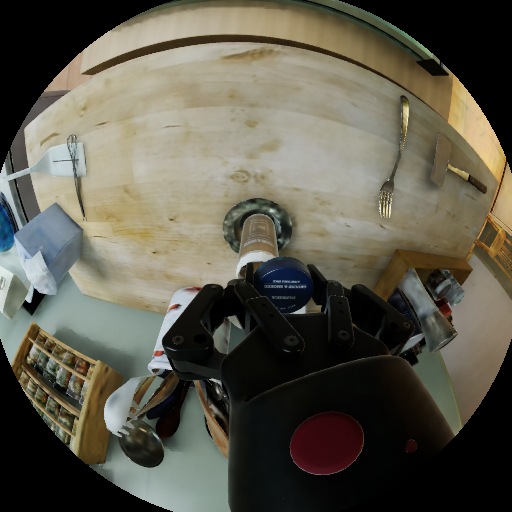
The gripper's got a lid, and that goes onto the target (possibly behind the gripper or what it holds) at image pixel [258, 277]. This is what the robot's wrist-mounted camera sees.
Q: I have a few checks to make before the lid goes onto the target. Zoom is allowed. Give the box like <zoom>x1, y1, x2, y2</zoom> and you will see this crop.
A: <zoom>220, 200, 360, 340</zoom>
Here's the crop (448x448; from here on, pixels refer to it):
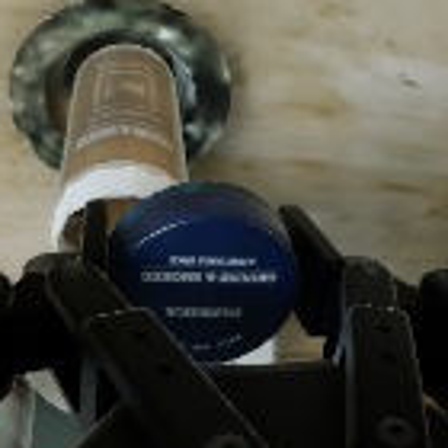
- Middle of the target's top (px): (123, 247)
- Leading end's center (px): (197, 263)
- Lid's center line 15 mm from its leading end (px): (205, 297)
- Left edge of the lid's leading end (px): (103, 271)
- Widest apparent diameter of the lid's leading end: 187 px
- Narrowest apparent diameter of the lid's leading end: 149 px
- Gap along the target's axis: 22.0 mm
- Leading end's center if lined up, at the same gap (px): (123, 299)
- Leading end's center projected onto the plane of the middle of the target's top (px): (190, 210)
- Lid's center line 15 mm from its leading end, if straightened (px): (202, 305)
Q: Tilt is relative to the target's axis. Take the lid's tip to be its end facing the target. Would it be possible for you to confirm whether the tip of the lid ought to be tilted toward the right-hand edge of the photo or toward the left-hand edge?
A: It ought to be tilted toward the right-hand edge.
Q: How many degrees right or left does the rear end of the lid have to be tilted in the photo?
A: 3° left.
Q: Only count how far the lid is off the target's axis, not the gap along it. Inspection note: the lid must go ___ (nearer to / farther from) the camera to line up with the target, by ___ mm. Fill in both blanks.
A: Farther from, 13.5 mm
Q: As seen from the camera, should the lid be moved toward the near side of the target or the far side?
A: far
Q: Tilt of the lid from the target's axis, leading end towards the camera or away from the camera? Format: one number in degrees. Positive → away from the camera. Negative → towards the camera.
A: +10
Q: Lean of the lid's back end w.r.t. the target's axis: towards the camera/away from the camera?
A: Towards
